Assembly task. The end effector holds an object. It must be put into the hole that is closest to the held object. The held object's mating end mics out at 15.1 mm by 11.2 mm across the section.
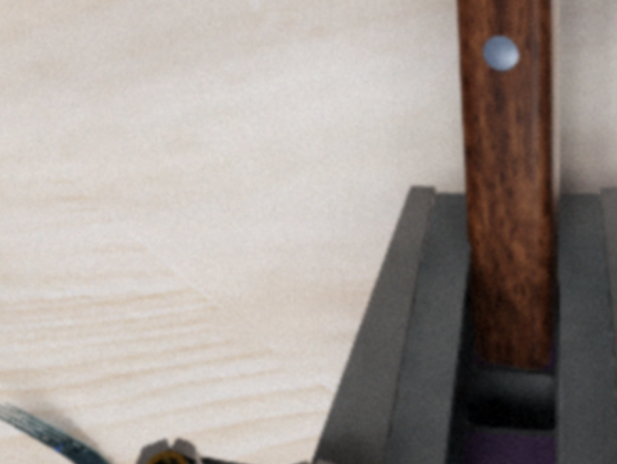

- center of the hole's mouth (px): (514,399)
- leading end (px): (515,355)
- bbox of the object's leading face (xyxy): [478, 337, 552, 374]
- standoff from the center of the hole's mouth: 1.1 mm
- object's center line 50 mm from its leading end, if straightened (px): (541,120)
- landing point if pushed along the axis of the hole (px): (515,359)

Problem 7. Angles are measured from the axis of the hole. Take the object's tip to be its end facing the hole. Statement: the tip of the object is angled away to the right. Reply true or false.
true

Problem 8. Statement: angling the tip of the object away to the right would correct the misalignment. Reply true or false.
false

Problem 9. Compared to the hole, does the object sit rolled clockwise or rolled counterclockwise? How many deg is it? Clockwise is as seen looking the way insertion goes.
clockwise, 11 degrees

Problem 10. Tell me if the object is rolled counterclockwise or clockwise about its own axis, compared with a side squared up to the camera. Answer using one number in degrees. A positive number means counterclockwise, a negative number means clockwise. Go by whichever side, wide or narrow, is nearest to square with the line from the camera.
-14

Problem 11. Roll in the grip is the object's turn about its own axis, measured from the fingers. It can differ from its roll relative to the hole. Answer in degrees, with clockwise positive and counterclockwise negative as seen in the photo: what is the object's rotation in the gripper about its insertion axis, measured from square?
+11°

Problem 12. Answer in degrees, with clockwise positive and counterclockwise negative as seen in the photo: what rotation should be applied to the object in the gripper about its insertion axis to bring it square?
-11°

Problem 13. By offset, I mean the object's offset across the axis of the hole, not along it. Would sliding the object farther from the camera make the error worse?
Yes
